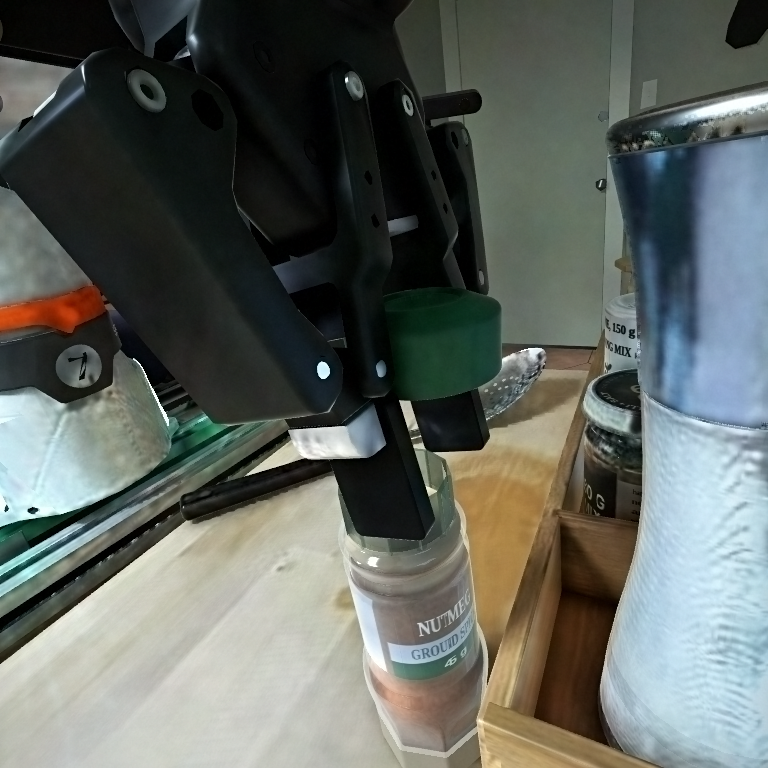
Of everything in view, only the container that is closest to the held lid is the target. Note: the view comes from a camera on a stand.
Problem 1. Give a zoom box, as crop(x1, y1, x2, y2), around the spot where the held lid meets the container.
crop(300, 220, 640, 560)
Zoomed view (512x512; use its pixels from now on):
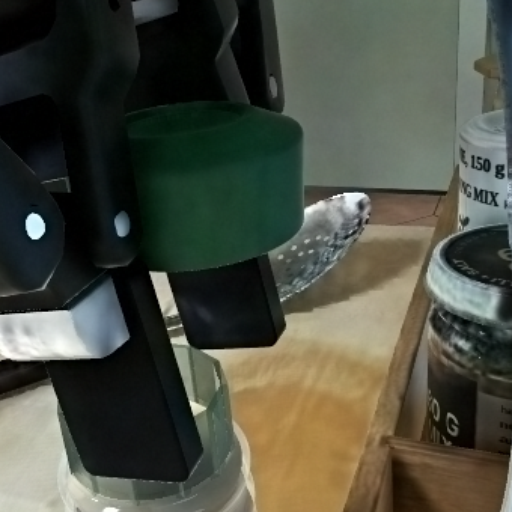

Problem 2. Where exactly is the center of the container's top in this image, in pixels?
[140, 386]

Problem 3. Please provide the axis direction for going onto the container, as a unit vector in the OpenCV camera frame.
[0.15, 0.92, 0.37]

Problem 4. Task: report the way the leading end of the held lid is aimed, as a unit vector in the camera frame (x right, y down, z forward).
[0.14, 0.92, 0.37]

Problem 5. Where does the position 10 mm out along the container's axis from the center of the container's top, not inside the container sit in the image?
[133, 342]

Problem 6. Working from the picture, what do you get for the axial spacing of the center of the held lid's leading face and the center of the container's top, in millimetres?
33.5 mm

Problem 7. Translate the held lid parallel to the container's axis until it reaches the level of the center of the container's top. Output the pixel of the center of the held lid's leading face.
[210, 384]

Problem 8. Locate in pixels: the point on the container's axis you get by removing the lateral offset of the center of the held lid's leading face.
[114, 231]

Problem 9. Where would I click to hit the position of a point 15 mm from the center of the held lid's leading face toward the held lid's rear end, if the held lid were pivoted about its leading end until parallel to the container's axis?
[179, 144]

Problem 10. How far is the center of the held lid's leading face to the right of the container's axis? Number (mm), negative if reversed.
13.7

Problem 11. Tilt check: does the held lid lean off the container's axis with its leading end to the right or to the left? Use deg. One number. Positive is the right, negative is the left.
-0.9

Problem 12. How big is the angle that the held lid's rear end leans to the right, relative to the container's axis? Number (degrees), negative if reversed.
0.9

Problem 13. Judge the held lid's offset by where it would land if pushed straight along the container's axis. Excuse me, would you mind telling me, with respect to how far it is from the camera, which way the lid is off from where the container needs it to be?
Too near the camera
